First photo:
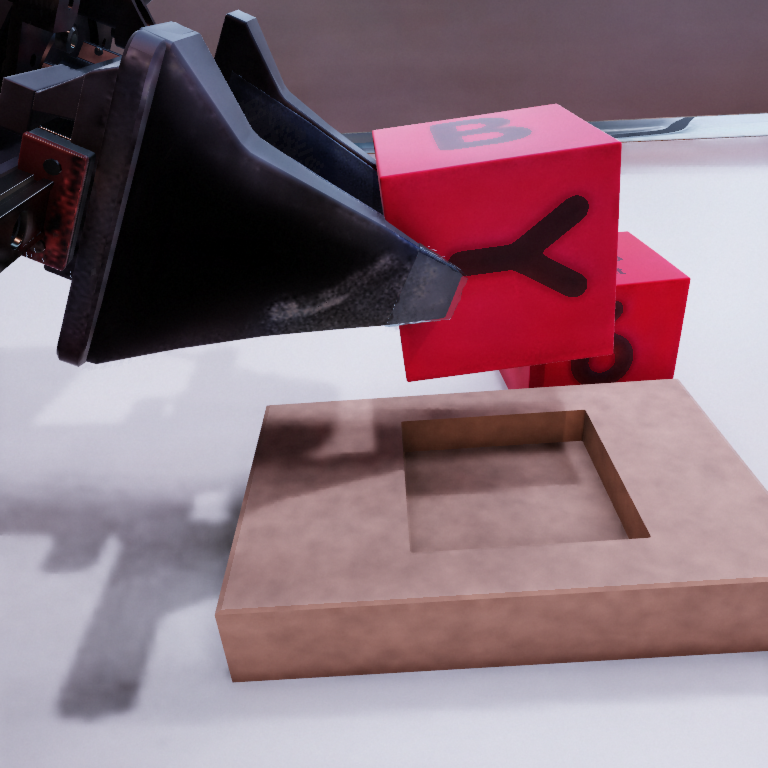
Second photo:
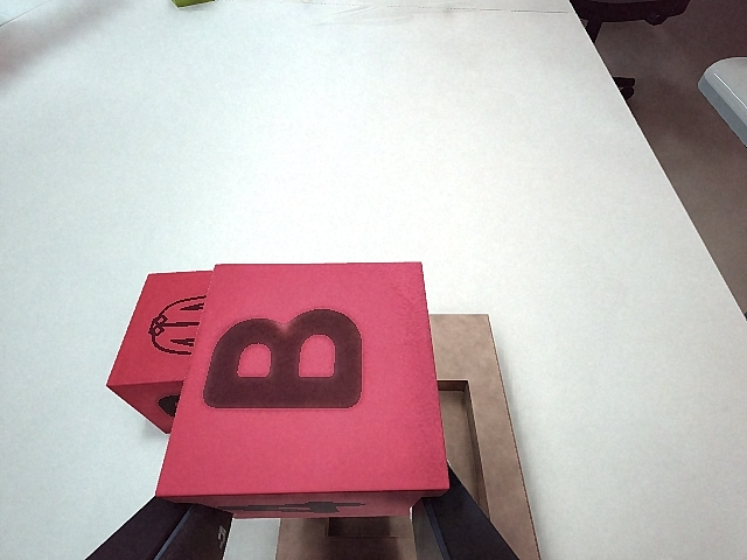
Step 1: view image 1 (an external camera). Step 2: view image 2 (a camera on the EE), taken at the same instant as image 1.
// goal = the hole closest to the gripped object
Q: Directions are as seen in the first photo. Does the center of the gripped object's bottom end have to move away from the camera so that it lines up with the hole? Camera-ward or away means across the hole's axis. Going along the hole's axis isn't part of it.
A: no
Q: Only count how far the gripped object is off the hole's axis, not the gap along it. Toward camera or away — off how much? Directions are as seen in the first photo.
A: 24.2 mm away from the camera.
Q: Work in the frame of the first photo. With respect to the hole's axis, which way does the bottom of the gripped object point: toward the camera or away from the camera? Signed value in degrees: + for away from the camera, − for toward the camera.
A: 1
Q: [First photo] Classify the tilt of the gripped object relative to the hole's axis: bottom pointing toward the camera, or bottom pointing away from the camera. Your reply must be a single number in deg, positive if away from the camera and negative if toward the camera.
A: 1
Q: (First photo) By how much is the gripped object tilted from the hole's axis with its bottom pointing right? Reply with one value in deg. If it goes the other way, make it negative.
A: 3
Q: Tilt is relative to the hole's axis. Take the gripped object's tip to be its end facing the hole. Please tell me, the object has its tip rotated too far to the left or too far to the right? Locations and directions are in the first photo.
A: Too far to the right.
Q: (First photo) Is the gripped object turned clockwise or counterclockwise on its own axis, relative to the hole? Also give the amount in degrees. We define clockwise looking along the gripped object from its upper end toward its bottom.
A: counterclockwise, 1°
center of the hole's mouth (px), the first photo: x=509, y=471
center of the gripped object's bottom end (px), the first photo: x=491, y=324
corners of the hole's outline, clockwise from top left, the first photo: x=400, y=421, x=585, y=409, x=651, y=537, x=410, y=552
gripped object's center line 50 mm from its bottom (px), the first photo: x=480, y=135
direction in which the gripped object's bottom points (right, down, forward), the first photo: [0.13, 0.85, 0.51]
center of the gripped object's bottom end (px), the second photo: x=331, y=423
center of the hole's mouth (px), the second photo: x=404, y=449
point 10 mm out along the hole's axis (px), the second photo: x=406, y=441
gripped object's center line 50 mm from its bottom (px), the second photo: x=312, y=356
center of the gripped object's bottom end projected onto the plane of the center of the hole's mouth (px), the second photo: x=338, y=453
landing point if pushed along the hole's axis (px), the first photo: x=489, y=421
